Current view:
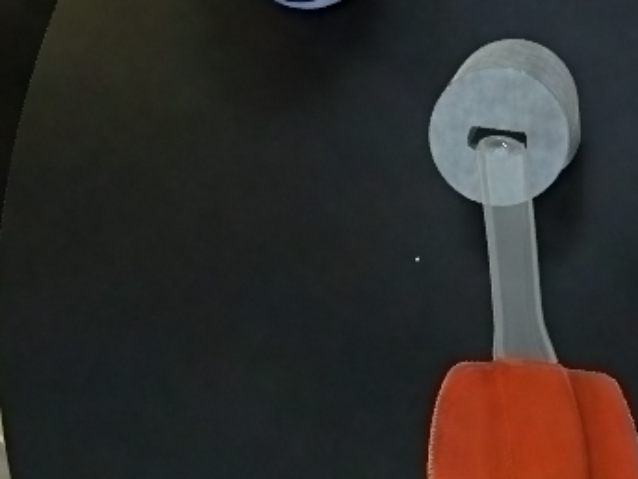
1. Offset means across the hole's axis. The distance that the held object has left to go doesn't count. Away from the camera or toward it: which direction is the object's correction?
Away from the camera.

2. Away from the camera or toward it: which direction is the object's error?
Toward the camera.

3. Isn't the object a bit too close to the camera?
Yes

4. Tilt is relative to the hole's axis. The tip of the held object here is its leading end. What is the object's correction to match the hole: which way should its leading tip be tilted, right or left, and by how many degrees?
Right, 13 degrees

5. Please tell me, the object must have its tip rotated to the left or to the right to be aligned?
To the right.

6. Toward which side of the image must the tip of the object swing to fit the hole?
Right
